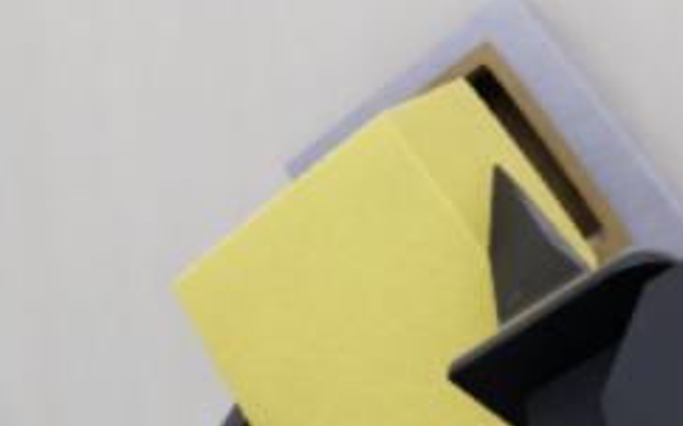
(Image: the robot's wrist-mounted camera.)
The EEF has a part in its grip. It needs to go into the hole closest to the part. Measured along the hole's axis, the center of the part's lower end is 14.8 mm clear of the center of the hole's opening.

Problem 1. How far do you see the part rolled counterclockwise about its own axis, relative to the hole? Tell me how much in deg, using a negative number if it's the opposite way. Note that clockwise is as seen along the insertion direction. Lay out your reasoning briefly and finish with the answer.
Across its leading end, its midline runs from [380, 139] to [510, 319]
Matched to the hole, that would run from [379, 139] to [511, 318]
So it's rolled about 0°
So: 0
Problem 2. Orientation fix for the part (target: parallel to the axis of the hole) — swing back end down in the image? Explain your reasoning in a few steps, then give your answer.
Leading end at [444, 227]
50 mm back along its center line: [377, 317]
If it were straight, that would be at [366, 291]
The difference has a component of 25.2 px down in the image
At about 5.08 px/mm, that's 25.2 / 5.08 = 5.0 mm
Its back end leans asin(5.0 / 50) = 6° that way, so its leading end points up in the image
So: No
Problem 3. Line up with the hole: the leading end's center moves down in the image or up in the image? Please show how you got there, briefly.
Leading end at [444, 227], hole at [463, 206]
Gap along the axis ≈ 14.8 mm
Pushed straight in, it lands at [459, 215]
Its miss has a component of 9.4 px down in the image
Scale that way ≈ 3.34 px/mm
Offset = 9.4 / 3.34 = 2.8 mm
So: Up
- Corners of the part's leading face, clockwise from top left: [302, 199], [464, 74], [603, 259], [425, 374]
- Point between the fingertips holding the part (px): [406, 250]
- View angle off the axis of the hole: 21°
